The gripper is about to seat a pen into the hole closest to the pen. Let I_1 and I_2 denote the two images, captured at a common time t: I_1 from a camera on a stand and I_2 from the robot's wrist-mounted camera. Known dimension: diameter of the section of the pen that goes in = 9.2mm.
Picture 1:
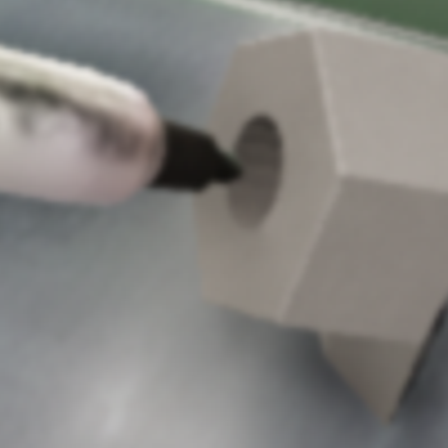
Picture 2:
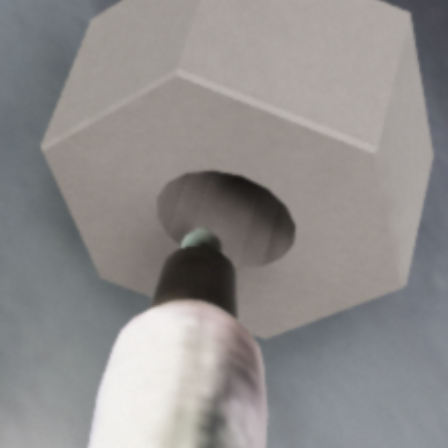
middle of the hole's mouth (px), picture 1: (253, 171)
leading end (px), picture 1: (238, 170)
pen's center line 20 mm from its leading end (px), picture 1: (112, 143)
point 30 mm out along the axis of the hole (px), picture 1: (31, 134)
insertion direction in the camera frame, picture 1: [0.96, 0.17, 0.22]
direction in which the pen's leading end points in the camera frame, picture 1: [0.88, 0.20, 0.44]
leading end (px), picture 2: (203, 234)
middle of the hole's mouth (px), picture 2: (225, 221)
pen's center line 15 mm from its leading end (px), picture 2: (191, 331)
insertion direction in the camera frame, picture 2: [0.21, -0.83, 0.52]
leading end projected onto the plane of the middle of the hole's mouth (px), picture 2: (204, 230)
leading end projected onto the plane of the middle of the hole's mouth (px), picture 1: (242, 171)

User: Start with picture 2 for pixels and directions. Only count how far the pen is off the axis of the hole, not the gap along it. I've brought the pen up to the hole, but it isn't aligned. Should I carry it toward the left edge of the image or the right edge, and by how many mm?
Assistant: The right edge, 1.8 mm

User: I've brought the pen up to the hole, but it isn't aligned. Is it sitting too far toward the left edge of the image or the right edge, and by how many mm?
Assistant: The left edge, 1.8 mm

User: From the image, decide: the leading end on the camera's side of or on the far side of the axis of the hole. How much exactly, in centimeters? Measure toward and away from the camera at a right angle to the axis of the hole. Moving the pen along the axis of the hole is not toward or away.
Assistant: 0.25 cm to the far side

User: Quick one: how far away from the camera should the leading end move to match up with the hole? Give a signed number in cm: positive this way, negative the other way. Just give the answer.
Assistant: -0.25

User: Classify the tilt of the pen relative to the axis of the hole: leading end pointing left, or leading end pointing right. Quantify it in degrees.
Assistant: 6.8° left

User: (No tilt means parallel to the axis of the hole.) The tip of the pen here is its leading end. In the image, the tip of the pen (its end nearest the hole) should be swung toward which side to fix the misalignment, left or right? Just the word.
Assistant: right

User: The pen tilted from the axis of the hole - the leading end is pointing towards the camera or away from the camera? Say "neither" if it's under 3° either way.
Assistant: away

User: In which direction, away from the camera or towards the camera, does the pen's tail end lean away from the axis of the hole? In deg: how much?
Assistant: 11.7° towards
